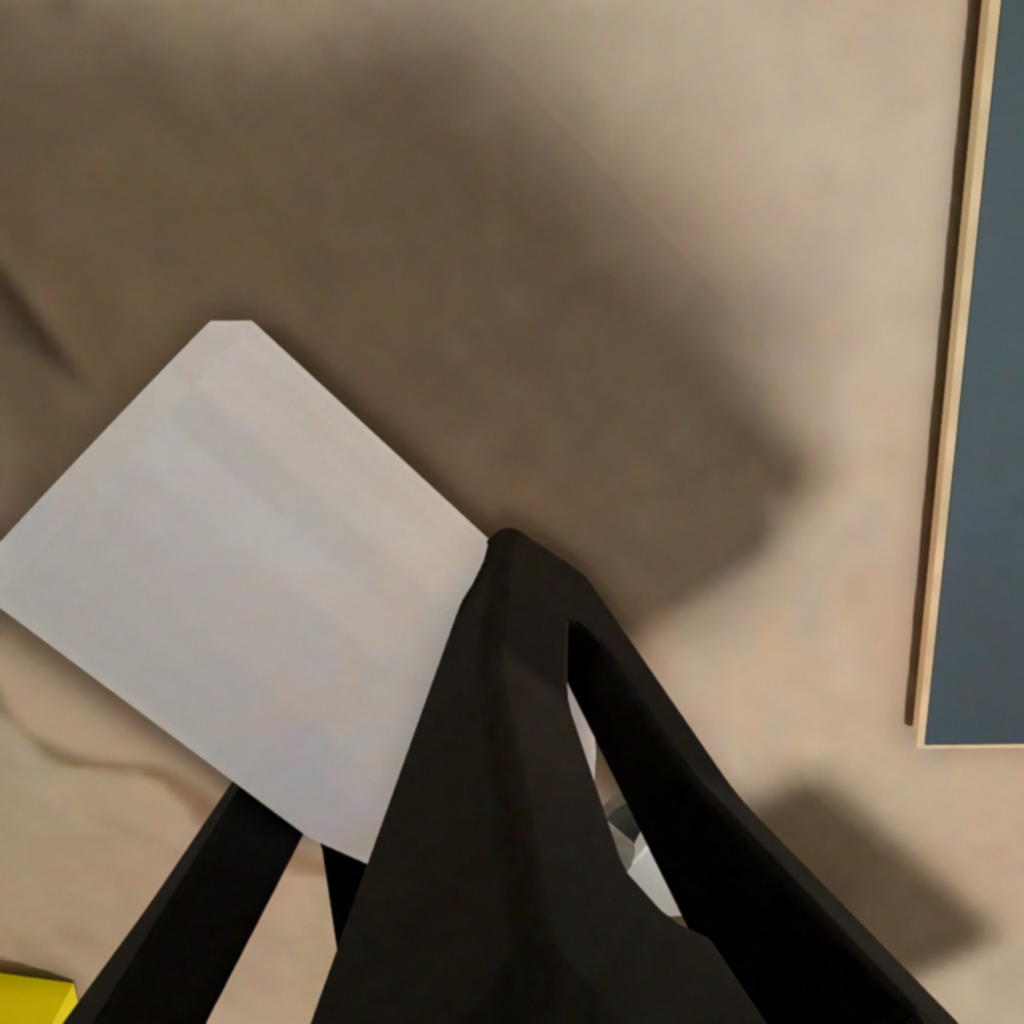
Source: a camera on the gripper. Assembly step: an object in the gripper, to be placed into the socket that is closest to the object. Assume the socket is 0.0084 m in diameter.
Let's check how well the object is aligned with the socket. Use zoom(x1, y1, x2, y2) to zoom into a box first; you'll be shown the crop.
zoom(470, 760, 700, 990)
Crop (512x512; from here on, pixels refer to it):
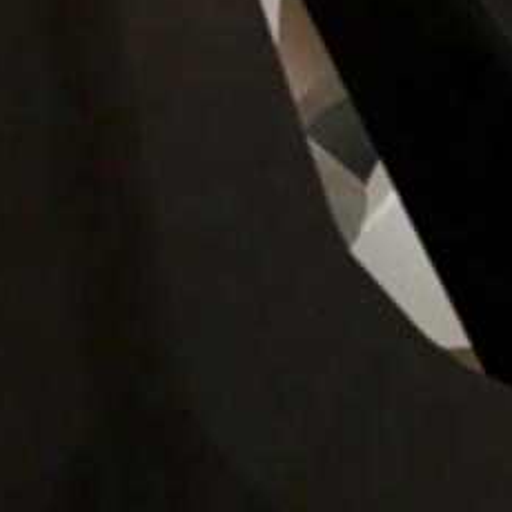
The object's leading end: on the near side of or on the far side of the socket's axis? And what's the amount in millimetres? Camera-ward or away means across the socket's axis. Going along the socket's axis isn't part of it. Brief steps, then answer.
Leading end at [321, 228], socket at [334, 154]
Gap along the axis ≈ 0.5 mm
Pushed straight in, it lands at [327, 233]
Its miss has a component of 43.0 px to the near side
Scale that way ≈ 9.55 px/mm
Offset = 43.0 / 9.55 = 4.5 mm
=> near side, 4.5 mm
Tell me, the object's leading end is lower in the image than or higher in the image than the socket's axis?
lower
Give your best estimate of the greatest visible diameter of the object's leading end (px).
123 px
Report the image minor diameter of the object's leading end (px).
69 px
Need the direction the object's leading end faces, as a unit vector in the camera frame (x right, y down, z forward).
[0.69, 0.65, 0.30]
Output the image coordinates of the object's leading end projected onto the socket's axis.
[328, 149]
